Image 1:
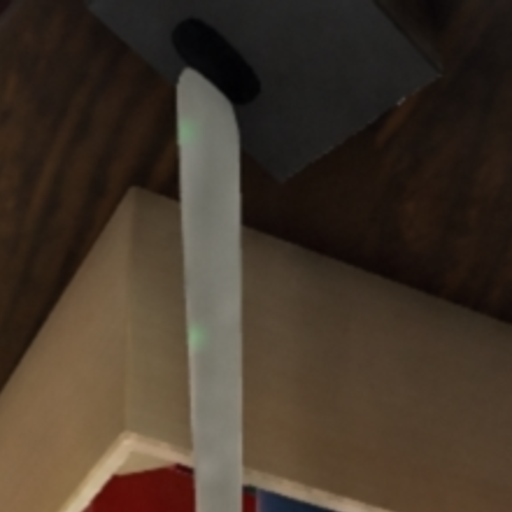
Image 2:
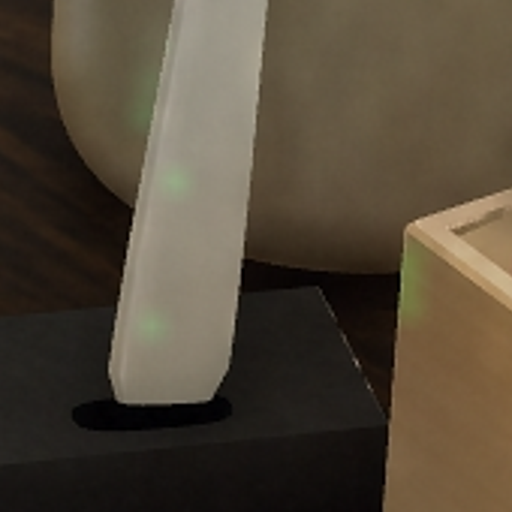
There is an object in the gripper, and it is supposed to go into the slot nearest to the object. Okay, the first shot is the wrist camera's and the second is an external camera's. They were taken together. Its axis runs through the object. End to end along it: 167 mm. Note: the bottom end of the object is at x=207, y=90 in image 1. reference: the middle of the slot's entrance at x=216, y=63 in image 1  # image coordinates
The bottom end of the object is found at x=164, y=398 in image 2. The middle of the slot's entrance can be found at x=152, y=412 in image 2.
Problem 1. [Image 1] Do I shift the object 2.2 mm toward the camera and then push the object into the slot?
No. Swing the object's tail end 4° toward the camera, pivoting on its leading end. Then make that move, and push it straight in.
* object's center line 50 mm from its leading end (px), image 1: x=214, y=337
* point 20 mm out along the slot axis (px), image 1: x=217, y=149
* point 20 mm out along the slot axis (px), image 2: x=159, y=272
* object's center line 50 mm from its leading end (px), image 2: x=214, y=43
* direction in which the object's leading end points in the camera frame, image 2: [-0.10, 0.82, 0.57]
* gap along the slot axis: 3.6 mm
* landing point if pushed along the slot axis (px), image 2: x=163, y=422
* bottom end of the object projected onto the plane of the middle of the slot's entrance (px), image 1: x=207, y=75

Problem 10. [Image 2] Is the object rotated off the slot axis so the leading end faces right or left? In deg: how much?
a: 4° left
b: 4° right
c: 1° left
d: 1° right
a

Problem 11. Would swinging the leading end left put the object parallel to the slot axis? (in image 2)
no
